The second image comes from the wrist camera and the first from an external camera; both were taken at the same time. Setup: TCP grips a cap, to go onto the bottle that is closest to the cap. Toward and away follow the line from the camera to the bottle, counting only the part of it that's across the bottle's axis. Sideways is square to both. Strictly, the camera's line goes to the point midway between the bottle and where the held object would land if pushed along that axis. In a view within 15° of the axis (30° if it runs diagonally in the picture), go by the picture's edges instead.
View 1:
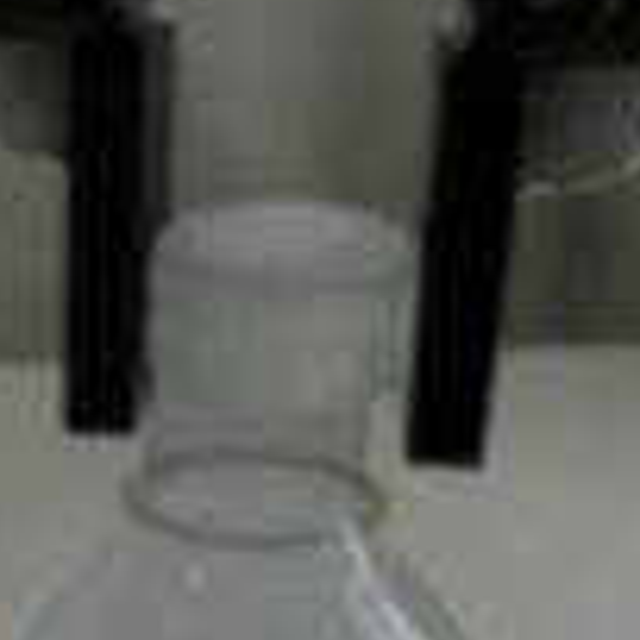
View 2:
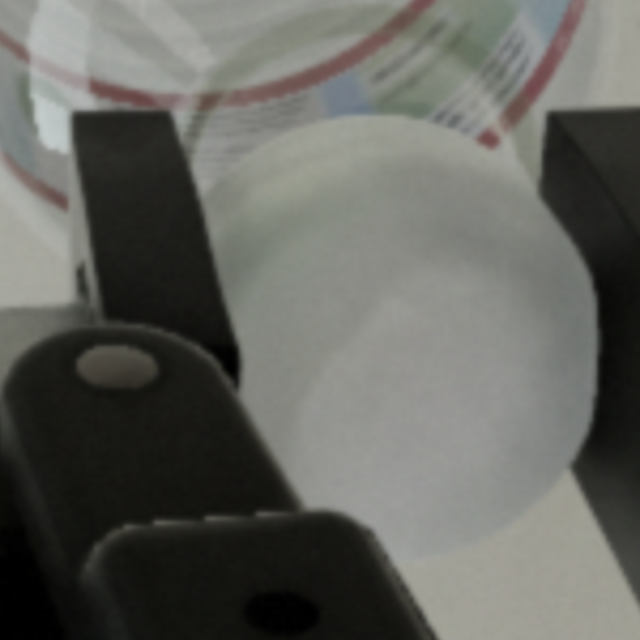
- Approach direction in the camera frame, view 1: [-0.01, 0.96, 0.29]
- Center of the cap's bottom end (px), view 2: (363, 314)
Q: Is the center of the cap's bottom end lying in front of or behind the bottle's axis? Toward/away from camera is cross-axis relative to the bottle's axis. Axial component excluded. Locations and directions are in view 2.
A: Behind
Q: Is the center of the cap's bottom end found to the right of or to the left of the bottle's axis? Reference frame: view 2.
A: Left
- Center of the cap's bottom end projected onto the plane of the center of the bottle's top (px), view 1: (280, 392)
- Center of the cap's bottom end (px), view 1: (281, 350)
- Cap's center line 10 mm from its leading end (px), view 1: (286, 258)
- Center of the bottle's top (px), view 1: (257, 398)
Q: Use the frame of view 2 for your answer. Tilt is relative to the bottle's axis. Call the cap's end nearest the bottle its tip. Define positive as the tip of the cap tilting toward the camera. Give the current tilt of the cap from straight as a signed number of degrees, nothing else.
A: -9.7
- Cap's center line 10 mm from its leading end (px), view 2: (392, 365)
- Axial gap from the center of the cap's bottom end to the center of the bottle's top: 4.5 mm
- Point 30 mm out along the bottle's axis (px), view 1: (268, 97)
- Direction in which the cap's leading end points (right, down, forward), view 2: [-0.03, -0.22, 0.98]
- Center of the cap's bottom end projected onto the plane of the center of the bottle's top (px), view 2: (350, 282)
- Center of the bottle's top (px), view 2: (382, 247)
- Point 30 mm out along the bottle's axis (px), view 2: (487, 487)
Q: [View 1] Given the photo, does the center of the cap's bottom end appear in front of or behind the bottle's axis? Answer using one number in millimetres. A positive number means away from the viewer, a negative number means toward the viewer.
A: 2.6
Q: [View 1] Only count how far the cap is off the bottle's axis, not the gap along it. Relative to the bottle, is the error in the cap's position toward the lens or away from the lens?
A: Away from the lens
